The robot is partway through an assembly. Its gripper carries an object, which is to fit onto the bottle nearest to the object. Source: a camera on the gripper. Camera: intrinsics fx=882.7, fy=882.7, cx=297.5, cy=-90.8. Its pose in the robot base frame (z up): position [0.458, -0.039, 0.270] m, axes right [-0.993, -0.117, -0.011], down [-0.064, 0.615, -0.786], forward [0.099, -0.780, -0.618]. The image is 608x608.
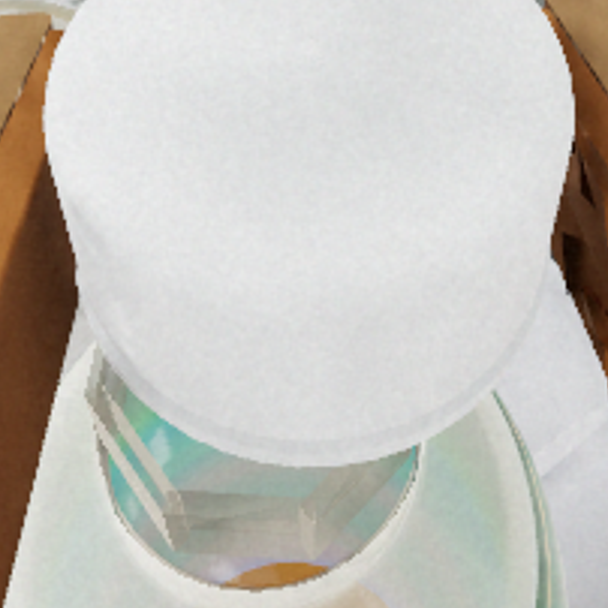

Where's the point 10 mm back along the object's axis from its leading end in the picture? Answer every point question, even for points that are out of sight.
(308, 120)

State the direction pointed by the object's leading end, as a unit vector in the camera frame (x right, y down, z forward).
[0.02, 0.79, 0.62]

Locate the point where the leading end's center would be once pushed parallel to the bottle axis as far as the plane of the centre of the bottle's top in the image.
(310, 313)

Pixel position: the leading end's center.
(310, 216)

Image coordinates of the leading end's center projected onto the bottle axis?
(247, 239)

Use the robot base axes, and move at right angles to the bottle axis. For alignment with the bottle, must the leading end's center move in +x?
Yes

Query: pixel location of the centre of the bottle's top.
(255, 336)

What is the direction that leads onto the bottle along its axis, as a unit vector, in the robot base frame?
[0.00, 0.00, -1.00]

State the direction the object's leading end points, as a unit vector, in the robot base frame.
[-0.01, 0.00, -1.00]

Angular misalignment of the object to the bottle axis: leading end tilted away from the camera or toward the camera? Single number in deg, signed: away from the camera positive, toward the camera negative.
0

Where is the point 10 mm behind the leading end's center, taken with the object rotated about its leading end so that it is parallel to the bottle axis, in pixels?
(310, 120)

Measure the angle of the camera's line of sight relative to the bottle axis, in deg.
26

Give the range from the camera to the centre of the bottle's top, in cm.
7.3 cm

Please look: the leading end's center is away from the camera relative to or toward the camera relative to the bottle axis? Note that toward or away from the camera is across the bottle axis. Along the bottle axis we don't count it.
Away
